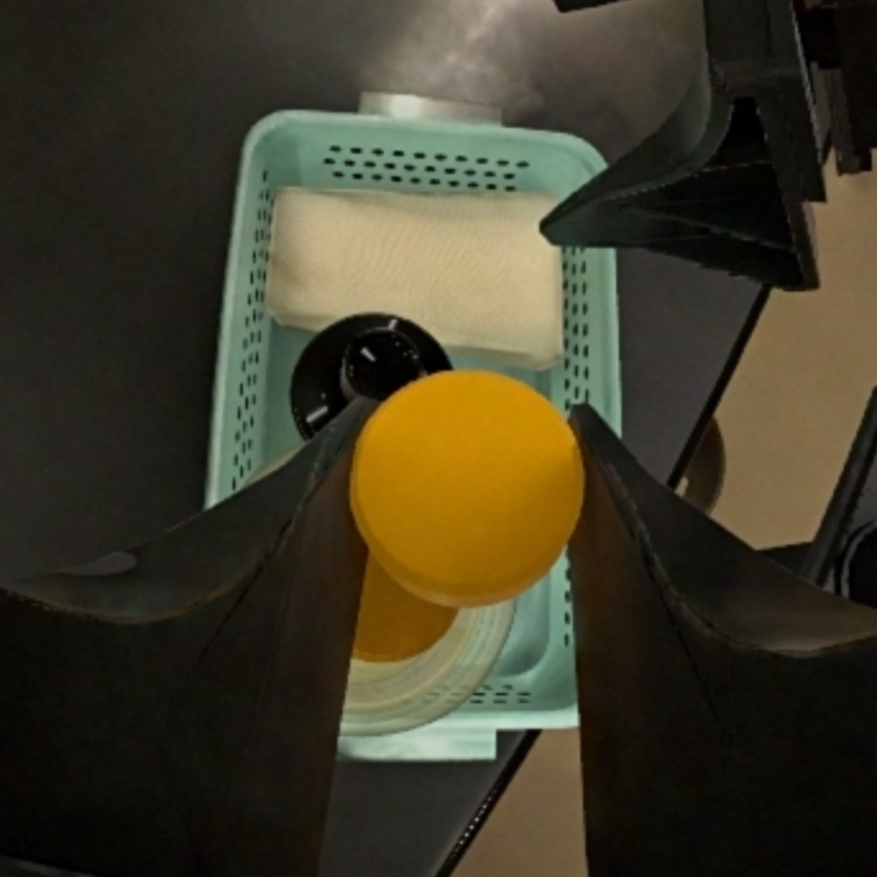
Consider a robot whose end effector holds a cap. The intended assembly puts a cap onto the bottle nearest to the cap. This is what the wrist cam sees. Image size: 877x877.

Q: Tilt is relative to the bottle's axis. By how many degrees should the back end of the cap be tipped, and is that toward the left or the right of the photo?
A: 10°, toward the right.
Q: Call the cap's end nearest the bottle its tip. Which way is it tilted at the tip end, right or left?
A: right
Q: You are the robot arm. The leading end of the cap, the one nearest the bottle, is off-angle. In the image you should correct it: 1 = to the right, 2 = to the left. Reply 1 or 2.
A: 2
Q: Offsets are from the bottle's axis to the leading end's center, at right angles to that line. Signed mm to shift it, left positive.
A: 11.1 mm
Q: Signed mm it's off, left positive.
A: -11.1 mm
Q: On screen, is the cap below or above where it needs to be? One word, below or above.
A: above
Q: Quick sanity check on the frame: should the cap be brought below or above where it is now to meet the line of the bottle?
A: Below
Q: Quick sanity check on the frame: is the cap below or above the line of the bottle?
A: Above
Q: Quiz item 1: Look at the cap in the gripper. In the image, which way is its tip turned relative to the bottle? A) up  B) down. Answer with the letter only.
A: B
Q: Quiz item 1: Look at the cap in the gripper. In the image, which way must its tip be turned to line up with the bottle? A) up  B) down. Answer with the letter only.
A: A
